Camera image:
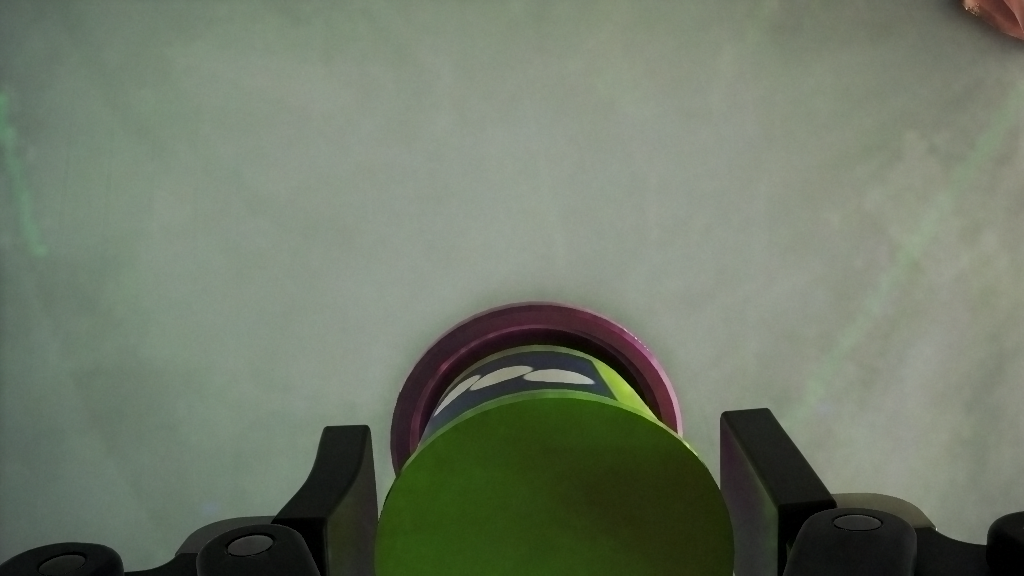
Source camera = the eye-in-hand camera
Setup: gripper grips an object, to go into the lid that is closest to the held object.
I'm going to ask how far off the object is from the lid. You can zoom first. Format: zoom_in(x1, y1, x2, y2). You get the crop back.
zoom_in(260, 76, 760, 576)
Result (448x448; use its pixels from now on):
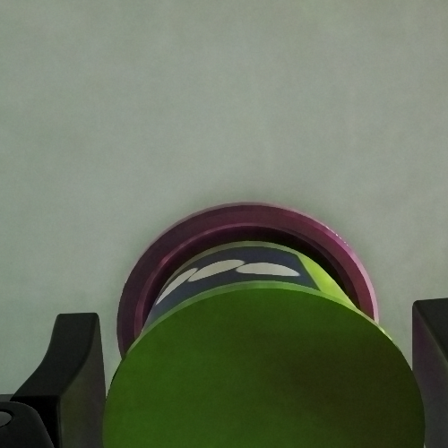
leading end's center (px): (249, 328)
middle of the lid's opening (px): (247, 328)
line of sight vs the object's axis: 20°
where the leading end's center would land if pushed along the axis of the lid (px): (248, 324)

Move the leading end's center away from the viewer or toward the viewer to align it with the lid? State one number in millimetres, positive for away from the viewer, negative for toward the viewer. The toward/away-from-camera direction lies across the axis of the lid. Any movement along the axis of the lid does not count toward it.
0.7

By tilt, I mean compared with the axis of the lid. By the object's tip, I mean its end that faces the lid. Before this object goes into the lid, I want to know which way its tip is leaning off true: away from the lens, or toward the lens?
Toward the lens

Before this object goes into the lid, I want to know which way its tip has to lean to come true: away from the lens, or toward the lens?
Away from the lens
